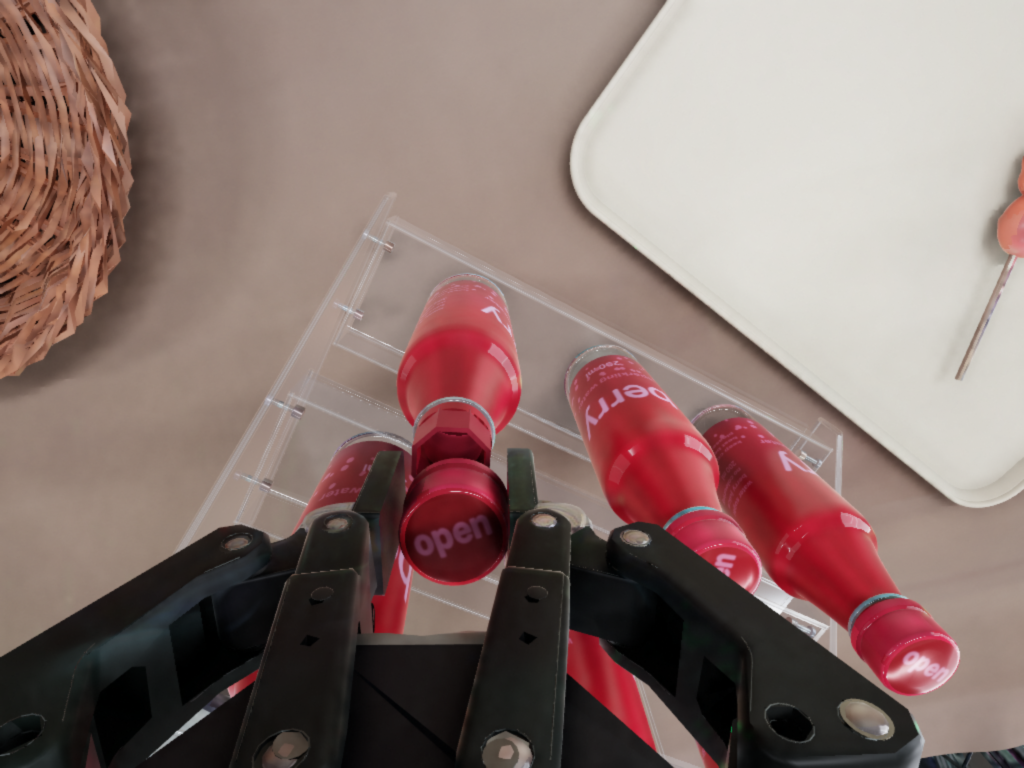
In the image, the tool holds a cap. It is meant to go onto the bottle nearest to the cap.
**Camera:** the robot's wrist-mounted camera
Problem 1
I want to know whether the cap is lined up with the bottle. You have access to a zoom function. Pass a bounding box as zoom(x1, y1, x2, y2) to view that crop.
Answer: zoom(360, 390, 550, 580)
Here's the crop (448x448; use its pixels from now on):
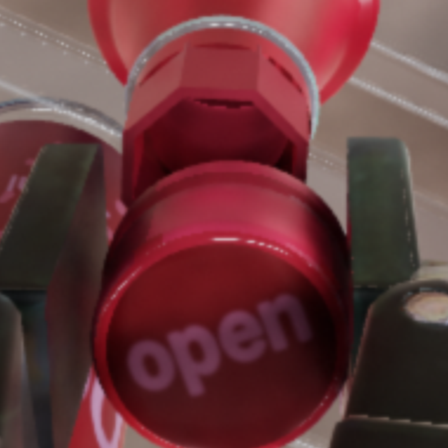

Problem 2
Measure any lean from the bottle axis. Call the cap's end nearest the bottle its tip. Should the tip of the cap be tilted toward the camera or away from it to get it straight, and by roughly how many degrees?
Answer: Toward the camera, 7°

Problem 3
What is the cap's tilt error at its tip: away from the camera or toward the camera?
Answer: The tip is off by 7° away from the camera.

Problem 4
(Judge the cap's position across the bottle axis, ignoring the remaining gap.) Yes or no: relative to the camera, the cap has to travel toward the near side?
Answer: Yes

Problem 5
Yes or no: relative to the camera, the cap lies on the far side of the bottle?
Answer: Yes

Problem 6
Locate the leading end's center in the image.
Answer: (230, 277)

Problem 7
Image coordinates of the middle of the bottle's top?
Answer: (214, 172)

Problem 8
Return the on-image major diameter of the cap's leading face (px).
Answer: 248 px

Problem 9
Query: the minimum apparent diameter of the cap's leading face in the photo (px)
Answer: 228 px

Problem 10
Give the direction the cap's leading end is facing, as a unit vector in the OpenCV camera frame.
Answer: [-0.04, -0.23, 0.97]

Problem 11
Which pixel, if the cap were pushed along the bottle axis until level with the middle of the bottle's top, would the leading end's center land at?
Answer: (233, 238)

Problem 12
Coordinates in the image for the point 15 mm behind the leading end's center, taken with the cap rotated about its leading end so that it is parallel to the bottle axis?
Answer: (224, 353)

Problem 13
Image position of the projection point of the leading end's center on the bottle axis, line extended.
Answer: (210, 208)
